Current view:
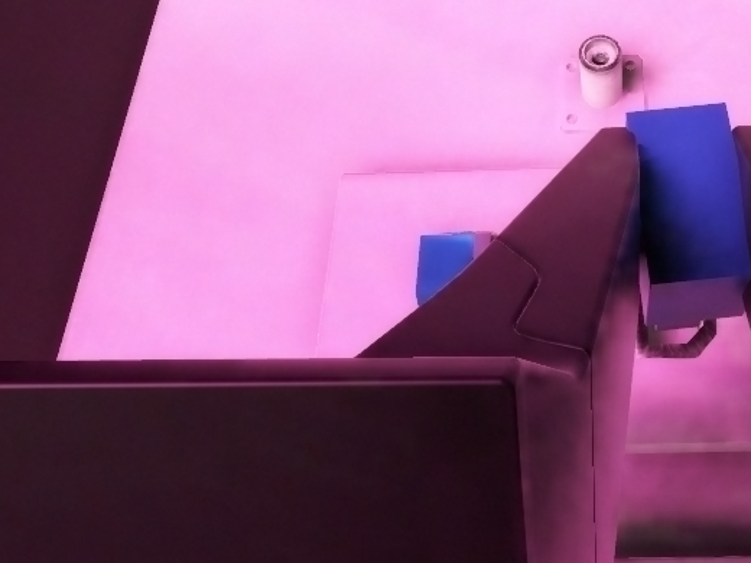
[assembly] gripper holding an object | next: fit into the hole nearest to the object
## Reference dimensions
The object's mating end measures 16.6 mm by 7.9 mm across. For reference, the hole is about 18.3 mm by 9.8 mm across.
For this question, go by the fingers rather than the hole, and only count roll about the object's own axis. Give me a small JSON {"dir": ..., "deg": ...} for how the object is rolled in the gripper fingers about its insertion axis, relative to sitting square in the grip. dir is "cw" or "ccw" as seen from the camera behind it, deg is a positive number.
{"dir": "ccw", "deg": 6}

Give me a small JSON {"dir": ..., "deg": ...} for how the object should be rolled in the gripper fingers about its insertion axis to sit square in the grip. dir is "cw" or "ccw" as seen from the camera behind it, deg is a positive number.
{"dir": "cw", "deg": 6}

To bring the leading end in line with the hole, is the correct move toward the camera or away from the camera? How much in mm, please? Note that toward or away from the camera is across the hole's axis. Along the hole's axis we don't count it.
away, 7.6 mm

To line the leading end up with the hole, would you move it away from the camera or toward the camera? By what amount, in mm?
away, 7.6 mm

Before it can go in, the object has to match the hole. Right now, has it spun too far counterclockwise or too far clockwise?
counterclockwise

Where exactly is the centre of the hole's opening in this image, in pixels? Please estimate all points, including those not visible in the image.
[673, 291]

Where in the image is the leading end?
[675, 268]

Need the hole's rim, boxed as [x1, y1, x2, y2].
[643, 241, 703, 344]

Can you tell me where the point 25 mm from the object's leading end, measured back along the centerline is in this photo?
[689, 194]

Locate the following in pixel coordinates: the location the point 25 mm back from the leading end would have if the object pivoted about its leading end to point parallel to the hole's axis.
[685, 195]

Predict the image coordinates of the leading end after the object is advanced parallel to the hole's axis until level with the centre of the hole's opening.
[666, 334]
